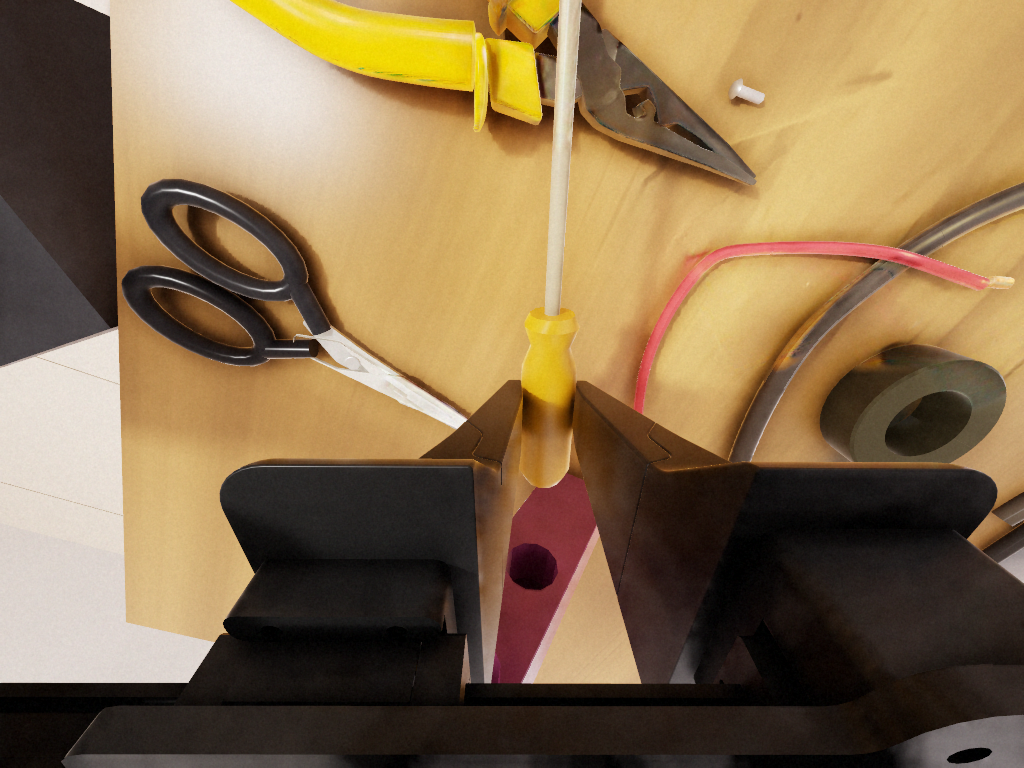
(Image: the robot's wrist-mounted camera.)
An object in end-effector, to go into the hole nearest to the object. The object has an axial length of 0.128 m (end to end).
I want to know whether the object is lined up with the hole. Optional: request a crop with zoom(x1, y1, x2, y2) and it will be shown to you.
zoom(370, 320, 710, 660)
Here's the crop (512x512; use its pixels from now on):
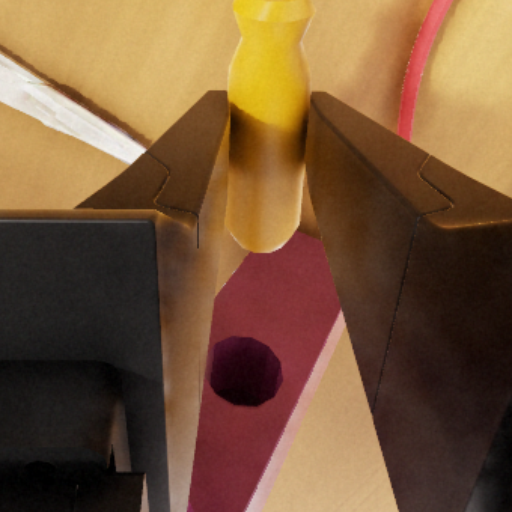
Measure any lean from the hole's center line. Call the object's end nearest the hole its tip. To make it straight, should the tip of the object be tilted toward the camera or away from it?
The tip should be tilted 4° toward the camera.
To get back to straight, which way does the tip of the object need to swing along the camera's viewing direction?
Toward the camera
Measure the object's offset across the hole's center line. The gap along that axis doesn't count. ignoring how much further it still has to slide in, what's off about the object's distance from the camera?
it's too far
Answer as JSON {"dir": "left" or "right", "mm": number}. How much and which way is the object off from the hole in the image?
{"dir": "left", "mm": 1.2}
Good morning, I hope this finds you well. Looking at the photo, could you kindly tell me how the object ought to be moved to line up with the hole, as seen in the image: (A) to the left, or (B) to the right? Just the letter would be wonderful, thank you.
B
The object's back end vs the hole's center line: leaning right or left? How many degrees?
Left, 4°
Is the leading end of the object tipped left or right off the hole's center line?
Right
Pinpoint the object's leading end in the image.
(259, 237)
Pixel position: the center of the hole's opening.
(243, 369)
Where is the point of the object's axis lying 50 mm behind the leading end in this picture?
(272, 32)
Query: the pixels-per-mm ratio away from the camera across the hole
3.6
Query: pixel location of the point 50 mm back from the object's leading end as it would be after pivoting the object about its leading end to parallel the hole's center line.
(293, 28)
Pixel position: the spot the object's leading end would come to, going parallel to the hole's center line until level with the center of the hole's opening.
(243, 341)
